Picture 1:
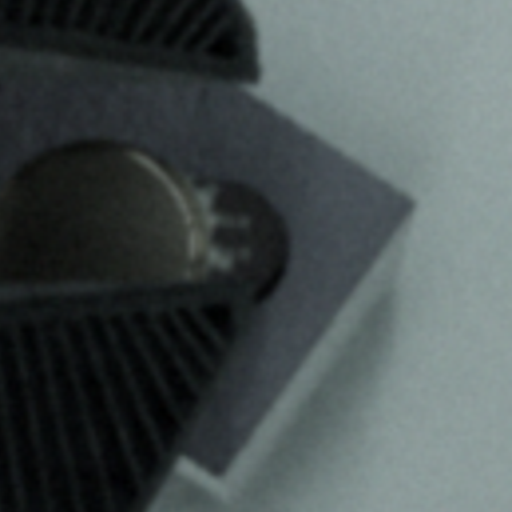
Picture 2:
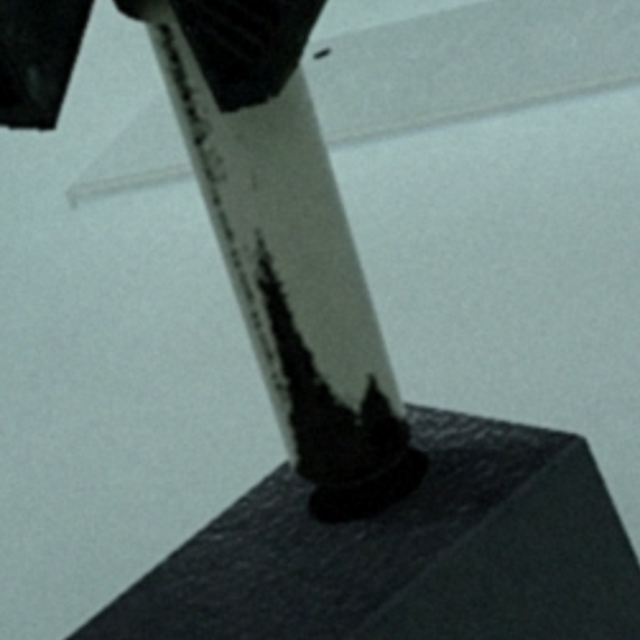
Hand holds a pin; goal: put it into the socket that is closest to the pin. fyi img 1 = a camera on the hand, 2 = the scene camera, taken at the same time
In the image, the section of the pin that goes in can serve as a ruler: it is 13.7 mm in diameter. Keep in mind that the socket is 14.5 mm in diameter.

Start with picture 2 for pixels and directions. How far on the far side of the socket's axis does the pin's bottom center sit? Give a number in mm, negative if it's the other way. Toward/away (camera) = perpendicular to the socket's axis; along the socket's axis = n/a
0.0
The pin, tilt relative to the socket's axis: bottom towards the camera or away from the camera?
Away
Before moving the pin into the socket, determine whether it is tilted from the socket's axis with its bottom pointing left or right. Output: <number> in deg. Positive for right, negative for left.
-6
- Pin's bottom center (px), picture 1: (221, 242)
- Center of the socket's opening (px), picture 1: (223, 250)
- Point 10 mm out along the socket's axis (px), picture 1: (220, 234)
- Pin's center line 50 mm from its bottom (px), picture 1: (126, 247)
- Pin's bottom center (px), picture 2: (352, 450)
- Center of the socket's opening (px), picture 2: (368, 484)
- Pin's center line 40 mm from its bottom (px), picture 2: (256, 147)
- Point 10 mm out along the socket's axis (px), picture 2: (333, 409)
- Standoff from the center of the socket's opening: 4.6 mm
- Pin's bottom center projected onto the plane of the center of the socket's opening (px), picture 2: (368, 484)
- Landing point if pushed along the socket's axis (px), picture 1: (222, 249)
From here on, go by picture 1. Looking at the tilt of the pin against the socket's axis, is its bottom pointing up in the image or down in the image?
Up
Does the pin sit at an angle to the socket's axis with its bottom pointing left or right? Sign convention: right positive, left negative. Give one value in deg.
7
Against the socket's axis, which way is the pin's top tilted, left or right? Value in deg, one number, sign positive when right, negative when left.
-7
